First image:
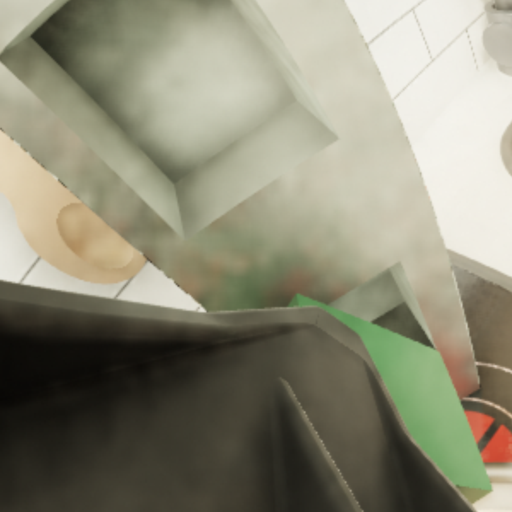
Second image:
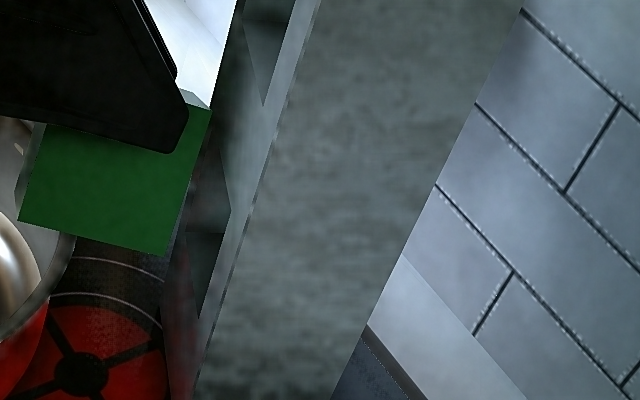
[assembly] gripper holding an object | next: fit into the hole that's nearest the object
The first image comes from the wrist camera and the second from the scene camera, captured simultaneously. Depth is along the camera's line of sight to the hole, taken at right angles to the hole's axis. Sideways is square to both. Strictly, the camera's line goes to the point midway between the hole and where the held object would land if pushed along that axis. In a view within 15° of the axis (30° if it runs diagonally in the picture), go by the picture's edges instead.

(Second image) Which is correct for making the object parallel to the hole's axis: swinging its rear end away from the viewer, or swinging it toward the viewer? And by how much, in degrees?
3° away
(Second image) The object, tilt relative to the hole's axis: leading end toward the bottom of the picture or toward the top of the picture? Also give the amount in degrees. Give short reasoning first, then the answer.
Leading end at (179, 172)
30 mm back along its center line: (64, 140)
If it were straight, that would be at (60, 167)
The difference has a component of 27.0 px toward the top of the picture
At about 4.02 px/mm, that's 27.0 / 4.02 = 6.7 mm
Its rear end leans asin(6.7 / 30) = 13° that way, so its leading end points toward the bottom of the picture
Answer: 13° down
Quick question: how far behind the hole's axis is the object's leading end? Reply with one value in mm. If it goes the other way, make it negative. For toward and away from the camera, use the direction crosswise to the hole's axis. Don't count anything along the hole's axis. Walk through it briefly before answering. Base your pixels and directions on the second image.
The second image: leading end at (179, 172), hole at (205, 222)
The first image: leading end at (341, 364), hole at (370, 344)
Let g be the gap along the axis, d the offset away from the second image's camera, and s the offset downward in the second image
s ≈ -12.9 mm
In the second image it looks 7.3 mm out along the axis: 0.97 g + 0.22 d + 0.01 s = 7.3
In the first image it looks -7.9 mm across the axis (right is positive): -0.65 d + 0.76 s = -7.9
Solving: g = 8.3 mm, d = -2.9 mm
Answer: -2.9
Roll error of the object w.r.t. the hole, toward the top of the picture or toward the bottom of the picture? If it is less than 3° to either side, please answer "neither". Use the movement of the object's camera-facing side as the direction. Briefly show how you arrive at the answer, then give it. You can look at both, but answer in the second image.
Across its leading end, its midline runs from (156, 241) to (202, 101)
Matched to the hole, that would run from (153, 220) to (206, 119)
So it's rolled about 32° toward the top of the picture
Answer: up
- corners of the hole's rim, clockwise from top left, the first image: (278, 334), (399, 260), (437, 351), (346, 403)
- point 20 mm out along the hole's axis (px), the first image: (402, 407)
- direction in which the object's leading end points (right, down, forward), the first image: [-0.03, -0.69, 0.73]
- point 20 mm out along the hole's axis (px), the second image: (130, 220)
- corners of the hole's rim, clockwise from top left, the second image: (213, 121), (231, 211), (198, 320), (184, 232)
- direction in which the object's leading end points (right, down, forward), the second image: [0.90, 0.26, 0.36]
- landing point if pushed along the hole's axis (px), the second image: (210, 173)
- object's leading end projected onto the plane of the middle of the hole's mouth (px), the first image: (329, 338)
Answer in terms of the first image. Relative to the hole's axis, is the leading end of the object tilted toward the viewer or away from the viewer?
away
